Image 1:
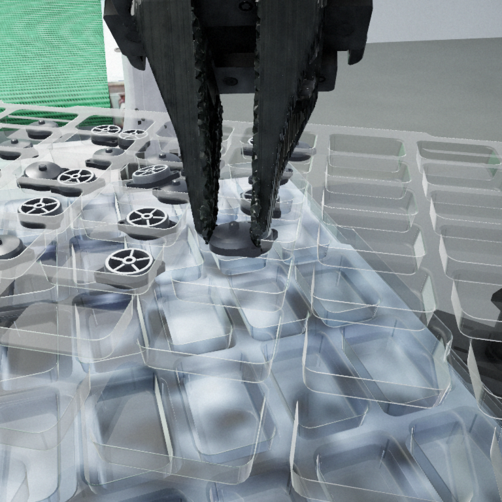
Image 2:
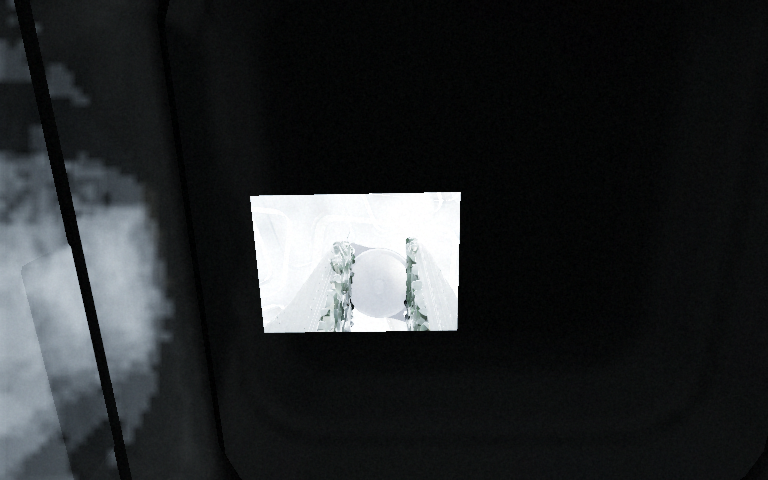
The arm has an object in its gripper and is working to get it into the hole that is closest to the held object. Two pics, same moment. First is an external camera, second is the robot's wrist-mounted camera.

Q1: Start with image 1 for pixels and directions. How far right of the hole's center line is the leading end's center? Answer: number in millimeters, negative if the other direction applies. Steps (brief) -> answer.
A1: Leading end at [235, 245], hole at [232, 264]
Gap along the axis ≈ 5.7 mm
Pushed straight in, it lands at [235, 258]
Its miss has a component of 2.2 px right
Scale that way ≈ 2.72 px/mm
Offset = 2.2 / 2.72 = 0.8 mm
So: 0.8

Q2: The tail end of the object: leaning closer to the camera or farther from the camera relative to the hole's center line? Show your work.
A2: If it were straight, the object would be seen about 58° from end-on
It's seen about 66° from end-on
Its tail end leans 66 - 58 = 8° farther from the camera, so its leading end points closer to the camera
So: Farther

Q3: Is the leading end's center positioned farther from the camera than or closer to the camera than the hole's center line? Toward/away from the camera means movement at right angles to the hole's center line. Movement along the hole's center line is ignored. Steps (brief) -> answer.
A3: Leading end at [235, 245], hole at [232, 264]
Gap along the axis ≈ 5.7 mm
Pushed straight in, it lands at [235, 258]
Its miss has a component of 6.7 px farther from the camera
Scale that way ≈ 1.53 px/mm
Offset = 6.7 / 1.53 = 4.4 mm
So: Farther
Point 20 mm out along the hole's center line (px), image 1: [232, 216]
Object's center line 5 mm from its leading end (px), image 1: [234, 232]
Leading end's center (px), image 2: [379, 281]
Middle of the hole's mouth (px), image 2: [382, 264]
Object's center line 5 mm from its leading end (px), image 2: [379, 284]
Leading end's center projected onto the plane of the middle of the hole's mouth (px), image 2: [381, 280]
